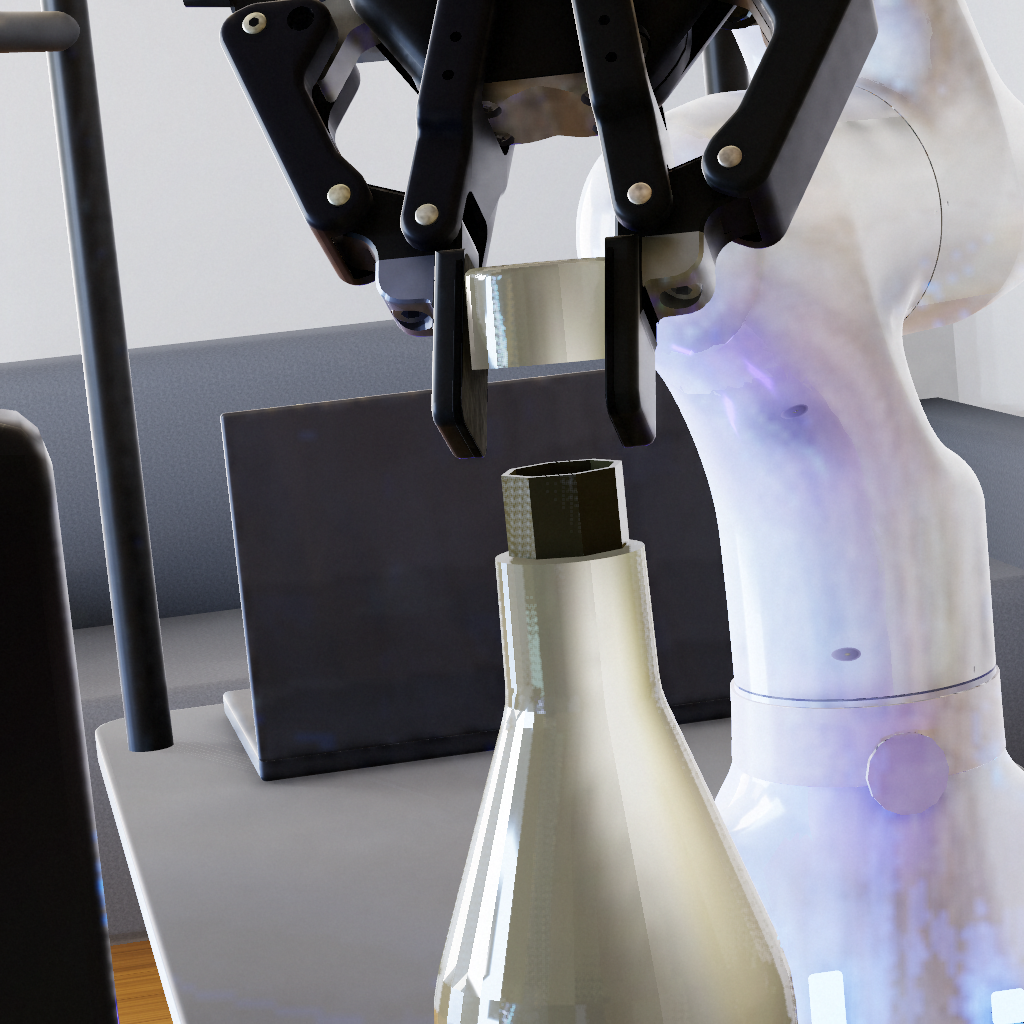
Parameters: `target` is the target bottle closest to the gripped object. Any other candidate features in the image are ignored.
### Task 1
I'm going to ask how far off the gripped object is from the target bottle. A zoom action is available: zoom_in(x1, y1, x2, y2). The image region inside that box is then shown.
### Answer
zoom_in(380, 240, 730, 590)
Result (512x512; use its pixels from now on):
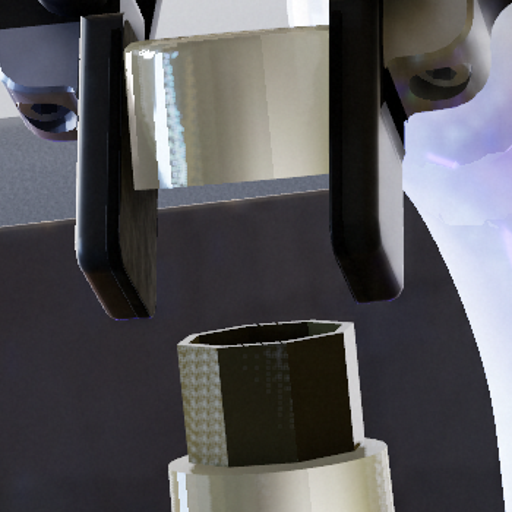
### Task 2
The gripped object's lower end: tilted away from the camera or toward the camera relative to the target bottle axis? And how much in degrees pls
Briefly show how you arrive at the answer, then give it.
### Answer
If it were straight, the gripped object would be seen about 85° from end-on
It's seen about 89° from end-on
Its top leans 89 - 85 = 4° away from the camera, so its lower end points toward the camera
Answer: toward, 4°
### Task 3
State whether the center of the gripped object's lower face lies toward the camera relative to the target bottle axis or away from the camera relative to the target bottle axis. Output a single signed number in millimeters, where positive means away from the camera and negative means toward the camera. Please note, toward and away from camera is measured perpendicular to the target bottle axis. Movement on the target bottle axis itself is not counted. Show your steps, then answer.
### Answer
Lower end at x=244, y=179, target bottle at x=265, y=333
Gap along the axis ≈ 22.8 mm
Pushed straight on, it lands at x=260, y=344
Its miss has a component of 10.7 px toward the camera
Scale that way ≈ 0.87 px/mm
Offset = 10.7 / 0.87 = 12.3 mm
Answer: -12.3
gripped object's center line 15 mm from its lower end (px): x=234, y=69
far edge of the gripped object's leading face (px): x=244, y=178
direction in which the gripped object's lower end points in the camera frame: [0.09, 0.99, 0.06]
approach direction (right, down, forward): [0.10, 0.99, 0.13]
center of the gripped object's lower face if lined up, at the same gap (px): x=250, y=171
